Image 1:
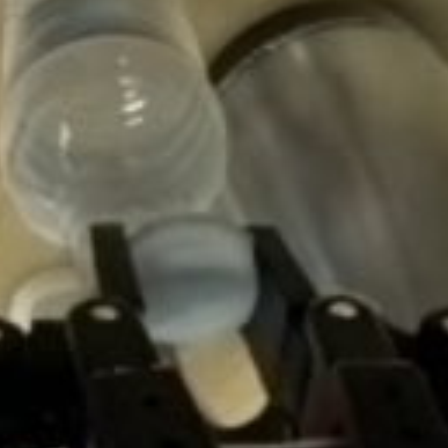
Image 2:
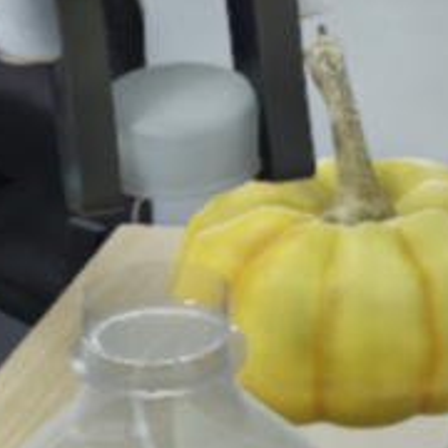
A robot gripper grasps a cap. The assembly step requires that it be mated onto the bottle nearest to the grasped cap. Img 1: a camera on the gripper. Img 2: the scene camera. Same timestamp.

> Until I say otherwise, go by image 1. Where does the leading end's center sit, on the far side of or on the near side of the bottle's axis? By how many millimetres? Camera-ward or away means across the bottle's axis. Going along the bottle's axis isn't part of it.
near side, 16 mm

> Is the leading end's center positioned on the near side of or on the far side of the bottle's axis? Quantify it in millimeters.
near side, 16 mm

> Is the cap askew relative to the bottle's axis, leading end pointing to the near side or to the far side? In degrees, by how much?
near side, 8 deg

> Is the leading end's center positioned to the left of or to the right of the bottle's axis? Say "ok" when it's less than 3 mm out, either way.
right
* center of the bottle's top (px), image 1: [126, 249]
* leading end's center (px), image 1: [186, 259]
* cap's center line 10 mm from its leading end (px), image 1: [191, 299]
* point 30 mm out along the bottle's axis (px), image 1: [138, 344]
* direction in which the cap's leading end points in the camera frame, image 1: [0.01, -0.74, 0.67]
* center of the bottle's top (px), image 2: [156, 329]
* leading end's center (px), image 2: [179, 159]
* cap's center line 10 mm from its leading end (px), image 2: [178, 106]
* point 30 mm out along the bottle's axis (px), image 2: [147, 163]
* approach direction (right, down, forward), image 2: [0.11, 0.87, 0.49]
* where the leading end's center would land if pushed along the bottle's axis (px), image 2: [183, 280]
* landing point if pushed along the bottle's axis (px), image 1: [171, 190]
